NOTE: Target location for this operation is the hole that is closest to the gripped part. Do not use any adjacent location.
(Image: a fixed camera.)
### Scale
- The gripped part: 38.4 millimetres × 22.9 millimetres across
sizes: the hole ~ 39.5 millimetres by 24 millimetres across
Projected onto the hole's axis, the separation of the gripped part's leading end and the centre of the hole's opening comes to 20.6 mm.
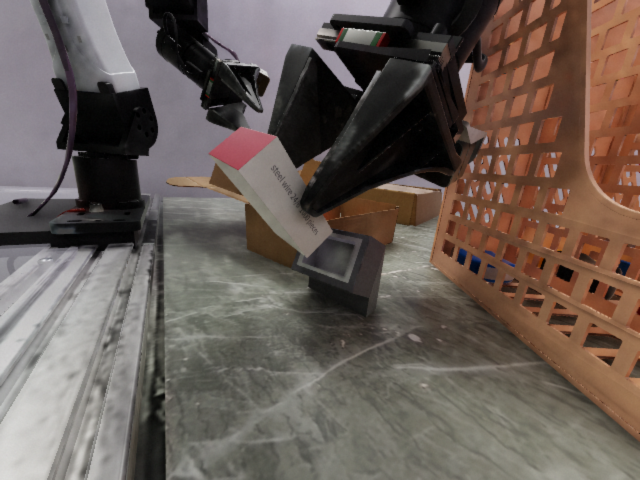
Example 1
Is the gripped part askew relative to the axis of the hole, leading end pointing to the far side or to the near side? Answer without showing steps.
far side
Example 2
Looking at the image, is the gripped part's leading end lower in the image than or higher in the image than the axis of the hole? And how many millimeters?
higher, 5.4 mm
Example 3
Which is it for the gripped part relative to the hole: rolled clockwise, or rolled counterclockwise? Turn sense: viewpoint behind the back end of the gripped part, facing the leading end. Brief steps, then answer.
Across its leading end, its midline runs from [290, 245] to [314, 220]
Matched to the hole, that would run from [292, 246] to [311, 219]
So it's rolled about 14° clockwise
Final answer: clockwise
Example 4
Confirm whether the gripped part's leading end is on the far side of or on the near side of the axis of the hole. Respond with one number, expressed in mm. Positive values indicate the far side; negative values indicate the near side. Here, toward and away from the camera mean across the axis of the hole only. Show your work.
Leading end at [302, 232], hole at [326, 252]
Gap along the axis ≈ 20.6 mm
Pushed straight in, it lands at [321, 241]
Its miss has a component of 9.7 px to the far side
Scale that way ≈ 1.08 px/mm
Offset = 9.7 / 1.08 = 9.0 mm
Final answer: +9.0
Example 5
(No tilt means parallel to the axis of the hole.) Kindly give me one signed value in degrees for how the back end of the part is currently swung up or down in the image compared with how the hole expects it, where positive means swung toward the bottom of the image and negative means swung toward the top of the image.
-21°
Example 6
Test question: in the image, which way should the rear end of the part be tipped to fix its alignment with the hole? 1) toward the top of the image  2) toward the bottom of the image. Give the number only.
2
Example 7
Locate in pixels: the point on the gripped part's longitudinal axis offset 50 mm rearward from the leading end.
[260, 174]
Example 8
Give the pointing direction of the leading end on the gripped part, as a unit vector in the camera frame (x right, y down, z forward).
[0.39, 0.59, 0.71]
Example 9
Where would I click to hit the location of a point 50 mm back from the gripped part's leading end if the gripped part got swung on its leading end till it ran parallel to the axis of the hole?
[238, 201]
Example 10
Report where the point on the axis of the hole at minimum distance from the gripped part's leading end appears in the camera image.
[307, 244]
